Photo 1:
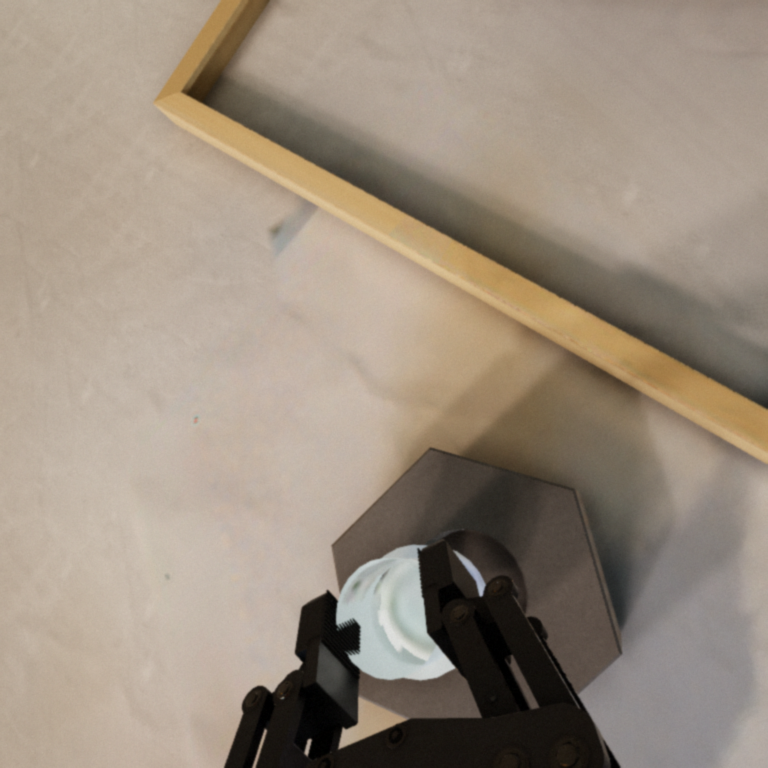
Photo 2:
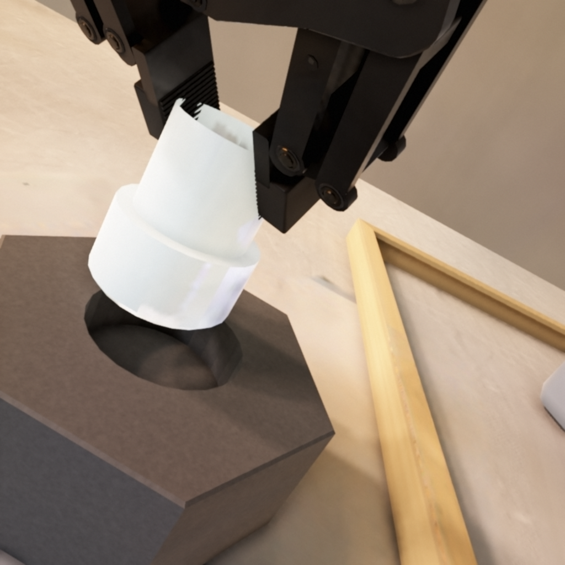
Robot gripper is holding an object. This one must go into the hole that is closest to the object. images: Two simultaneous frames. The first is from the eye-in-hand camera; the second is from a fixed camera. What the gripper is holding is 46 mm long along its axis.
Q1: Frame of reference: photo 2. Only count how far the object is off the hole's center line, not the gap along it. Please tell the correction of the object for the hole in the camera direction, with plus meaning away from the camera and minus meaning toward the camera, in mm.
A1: -4.5 mm

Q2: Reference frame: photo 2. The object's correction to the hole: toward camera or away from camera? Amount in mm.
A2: Toward camera, 4.5 mm.

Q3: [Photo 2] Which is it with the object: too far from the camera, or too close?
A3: Too far from the camera, 4.5 mm.

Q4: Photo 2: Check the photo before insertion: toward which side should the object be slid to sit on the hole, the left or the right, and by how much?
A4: The right, 6.8 mm

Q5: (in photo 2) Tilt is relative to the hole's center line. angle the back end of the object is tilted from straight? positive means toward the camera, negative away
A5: -2°

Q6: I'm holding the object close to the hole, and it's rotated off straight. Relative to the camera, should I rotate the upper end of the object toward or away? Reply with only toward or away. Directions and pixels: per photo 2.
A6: toward

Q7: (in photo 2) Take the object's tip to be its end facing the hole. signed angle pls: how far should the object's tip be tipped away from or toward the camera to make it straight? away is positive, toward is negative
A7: +2°
